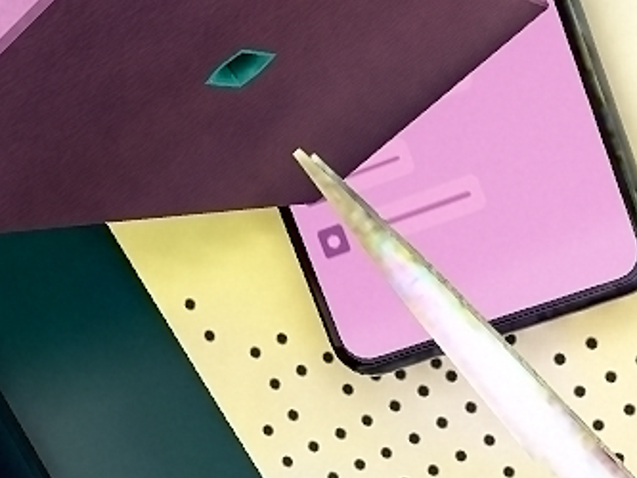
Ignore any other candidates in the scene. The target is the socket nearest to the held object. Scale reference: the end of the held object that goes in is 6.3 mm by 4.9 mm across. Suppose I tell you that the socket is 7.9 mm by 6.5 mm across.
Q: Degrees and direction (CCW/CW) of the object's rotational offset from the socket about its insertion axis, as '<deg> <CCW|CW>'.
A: 12 CW

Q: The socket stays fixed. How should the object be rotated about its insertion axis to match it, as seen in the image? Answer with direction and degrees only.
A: counterclockwise 12 degrees

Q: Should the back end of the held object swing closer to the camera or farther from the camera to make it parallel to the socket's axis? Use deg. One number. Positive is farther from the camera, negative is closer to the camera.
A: 2

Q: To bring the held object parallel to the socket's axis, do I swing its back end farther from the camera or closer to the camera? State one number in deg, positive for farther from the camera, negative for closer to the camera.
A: 2

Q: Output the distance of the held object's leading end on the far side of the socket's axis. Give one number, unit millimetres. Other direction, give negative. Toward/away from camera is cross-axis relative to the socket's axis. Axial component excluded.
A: 6.3

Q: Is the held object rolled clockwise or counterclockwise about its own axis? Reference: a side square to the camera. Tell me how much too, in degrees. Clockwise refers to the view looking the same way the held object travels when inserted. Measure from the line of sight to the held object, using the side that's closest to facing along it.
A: Counterclockwise, 12 deg

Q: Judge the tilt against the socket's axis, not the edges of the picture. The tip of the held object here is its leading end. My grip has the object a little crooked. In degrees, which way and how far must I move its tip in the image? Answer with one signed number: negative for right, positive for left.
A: -5°

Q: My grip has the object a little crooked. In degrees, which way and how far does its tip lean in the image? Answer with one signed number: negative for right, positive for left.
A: 5°

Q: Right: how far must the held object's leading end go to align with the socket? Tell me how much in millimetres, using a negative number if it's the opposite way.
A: -0.1

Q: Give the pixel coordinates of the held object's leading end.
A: (304, 153)

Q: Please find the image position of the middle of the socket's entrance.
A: (240, 68)

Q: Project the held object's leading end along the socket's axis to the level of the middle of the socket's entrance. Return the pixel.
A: (252, 83)

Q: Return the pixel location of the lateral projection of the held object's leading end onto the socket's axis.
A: (295, 141)

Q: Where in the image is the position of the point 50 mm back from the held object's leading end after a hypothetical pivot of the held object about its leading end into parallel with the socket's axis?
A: (507, 427)
